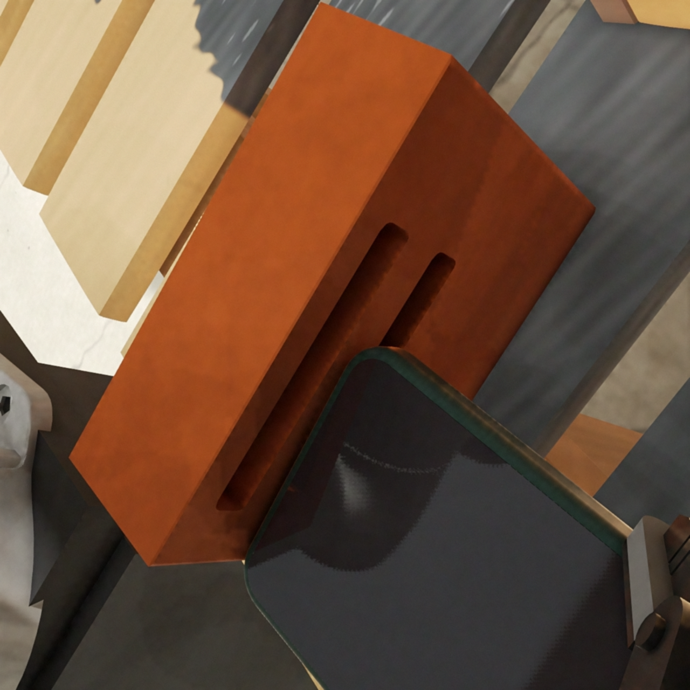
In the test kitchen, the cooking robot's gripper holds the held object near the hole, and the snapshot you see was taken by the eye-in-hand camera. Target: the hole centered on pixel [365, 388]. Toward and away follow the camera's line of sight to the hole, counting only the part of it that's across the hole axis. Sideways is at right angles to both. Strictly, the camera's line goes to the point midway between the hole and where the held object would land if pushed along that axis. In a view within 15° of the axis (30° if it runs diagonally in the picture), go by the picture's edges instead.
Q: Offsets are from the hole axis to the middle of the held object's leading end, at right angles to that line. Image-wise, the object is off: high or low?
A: Low
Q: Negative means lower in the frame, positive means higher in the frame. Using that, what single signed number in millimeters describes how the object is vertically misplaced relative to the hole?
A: -24.8 mm
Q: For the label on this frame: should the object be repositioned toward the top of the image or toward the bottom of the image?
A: Top
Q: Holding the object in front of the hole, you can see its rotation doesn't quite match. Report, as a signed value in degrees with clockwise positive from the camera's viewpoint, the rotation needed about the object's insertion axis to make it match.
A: +9.0 degrees
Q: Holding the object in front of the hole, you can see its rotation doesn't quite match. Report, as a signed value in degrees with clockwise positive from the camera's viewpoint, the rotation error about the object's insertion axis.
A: -9.0 degrees
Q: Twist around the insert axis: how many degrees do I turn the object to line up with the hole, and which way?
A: 9.0°, clockwise
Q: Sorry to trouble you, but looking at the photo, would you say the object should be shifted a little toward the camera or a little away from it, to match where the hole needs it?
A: away
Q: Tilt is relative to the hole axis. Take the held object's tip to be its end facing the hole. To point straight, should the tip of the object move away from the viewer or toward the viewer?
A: away
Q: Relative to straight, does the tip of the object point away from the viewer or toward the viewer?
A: toward
